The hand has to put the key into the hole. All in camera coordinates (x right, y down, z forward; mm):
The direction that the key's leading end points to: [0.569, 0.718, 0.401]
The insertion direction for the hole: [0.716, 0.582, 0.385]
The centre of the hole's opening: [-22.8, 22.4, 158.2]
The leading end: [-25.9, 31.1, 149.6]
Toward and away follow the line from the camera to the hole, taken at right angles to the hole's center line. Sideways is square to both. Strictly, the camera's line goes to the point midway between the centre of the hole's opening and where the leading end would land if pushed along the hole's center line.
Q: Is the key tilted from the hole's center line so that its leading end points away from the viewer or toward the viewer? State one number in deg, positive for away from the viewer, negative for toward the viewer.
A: 4
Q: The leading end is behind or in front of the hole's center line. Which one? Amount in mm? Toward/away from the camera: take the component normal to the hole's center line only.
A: in front, 6.7 mm
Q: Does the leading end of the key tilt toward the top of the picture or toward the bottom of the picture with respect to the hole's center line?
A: down
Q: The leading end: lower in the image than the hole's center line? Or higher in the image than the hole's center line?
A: lower
